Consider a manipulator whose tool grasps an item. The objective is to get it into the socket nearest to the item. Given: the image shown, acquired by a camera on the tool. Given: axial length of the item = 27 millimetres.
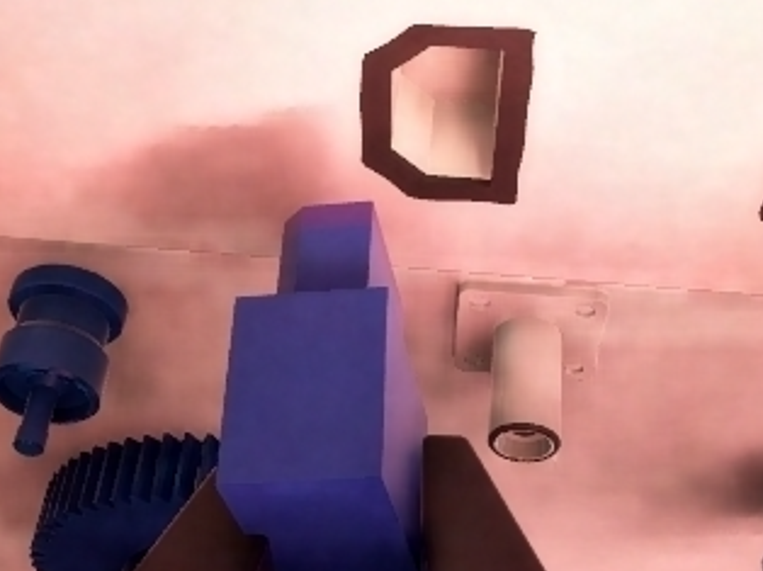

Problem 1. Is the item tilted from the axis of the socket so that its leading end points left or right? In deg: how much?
Left, 4°

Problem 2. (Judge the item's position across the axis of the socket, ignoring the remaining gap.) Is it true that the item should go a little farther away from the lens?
No

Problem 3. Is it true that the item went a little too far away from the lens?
Yes

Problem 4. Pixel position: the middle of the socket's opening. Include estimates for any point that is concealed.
(443, 118)

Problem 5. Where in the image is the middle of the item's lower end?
(344, 261)

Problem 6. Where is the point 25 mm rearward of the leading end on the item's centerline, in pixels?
(329, 524)

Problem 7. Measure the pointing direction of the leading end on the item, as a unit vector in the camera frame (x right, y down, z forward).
[0.03, -0.80, 0.60]

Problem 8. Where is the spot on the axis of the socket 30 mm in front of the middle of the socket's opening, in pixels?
(418, 392)

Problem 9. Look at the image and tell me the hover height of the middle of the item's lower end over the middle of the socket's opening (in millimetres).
15.4 mm

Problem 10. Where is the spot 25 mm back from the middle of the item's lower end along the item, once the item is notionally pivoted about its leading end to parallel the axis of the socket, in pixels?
(308, 519)

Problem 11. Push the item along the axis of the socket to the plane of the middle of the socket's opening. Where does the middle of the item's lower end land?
(362, 133)
